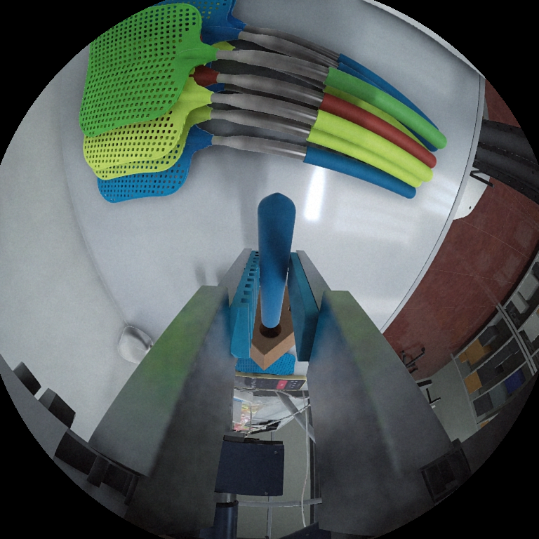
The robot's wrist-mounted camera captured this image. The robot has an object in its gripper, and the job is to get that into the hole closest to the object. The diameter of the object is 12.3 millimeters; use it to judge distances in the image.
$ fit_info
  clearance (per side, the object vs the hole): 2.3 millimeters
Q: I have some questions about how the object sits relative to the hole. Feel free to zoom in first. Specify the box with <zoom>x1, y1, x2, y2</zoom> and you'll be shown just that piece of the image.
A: <zoom>210, 250, 330, 370</zoom>
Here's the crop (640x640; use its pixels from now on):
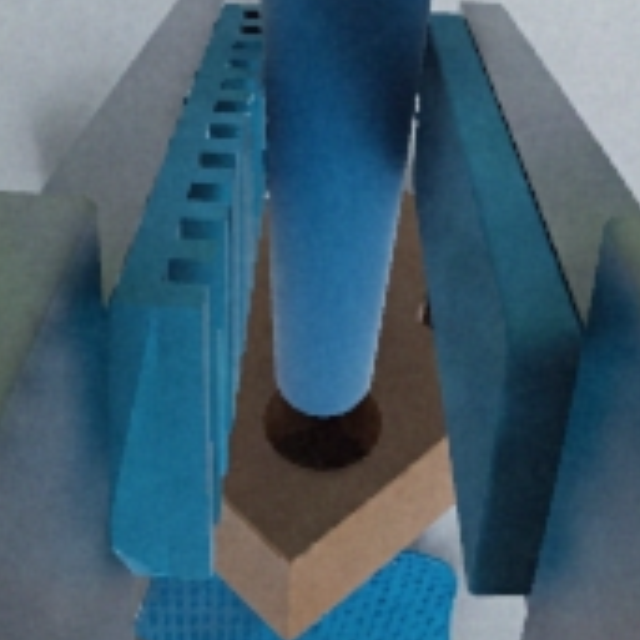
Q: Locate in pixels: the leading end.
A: (323, 372)
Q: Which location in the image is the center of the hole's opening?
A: (322, 420)
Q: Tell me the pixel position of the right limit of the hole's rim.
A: (382, 424)
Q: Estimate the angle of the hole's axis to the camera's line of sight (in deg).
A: 35
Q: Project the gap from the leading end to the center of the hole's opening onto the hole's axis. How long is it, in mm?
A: 17 mm
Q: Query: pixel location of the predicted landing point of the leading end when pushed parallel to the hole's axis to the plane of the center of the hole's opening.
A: (318, 444)
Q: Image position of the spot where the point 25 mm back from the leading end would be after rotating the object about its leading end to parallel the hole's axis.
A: (332, 236)
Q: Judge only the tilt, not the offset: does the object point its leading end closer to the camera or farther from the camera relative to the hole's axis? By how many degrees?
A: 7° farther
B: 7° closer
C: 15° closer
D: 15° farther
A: D
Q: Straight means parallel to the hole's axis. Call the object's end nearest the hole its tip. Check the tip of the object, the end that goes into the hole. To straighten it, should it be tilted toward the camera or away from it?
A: Toward the camera
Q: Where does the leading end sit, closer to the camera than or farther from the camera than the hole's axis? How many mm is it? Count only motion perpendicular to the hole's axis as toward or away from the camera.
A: 4 mm closer
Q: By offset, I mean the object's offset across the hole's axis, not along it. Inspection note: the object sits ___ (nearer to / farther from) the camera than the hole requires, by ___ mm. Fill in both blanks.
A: Nearer to, 4 mm
